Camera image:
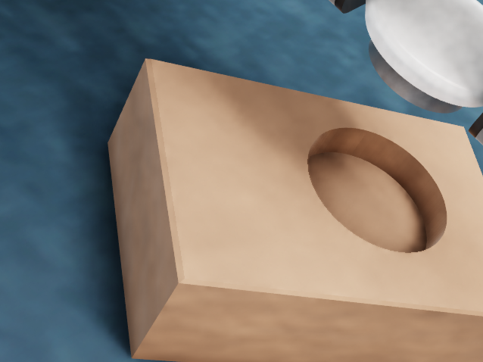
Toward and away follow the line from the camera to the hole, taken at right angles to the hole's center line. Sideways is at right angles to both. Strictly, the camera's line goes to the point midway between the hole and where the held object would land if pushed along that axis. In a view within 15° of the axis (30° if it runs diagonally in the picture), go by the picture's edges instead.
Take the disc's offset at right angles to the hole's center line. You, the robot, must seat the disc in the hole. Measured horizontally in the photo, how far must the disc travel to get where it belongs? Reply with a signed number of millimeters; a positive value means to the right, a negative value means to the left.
+7.0 mm
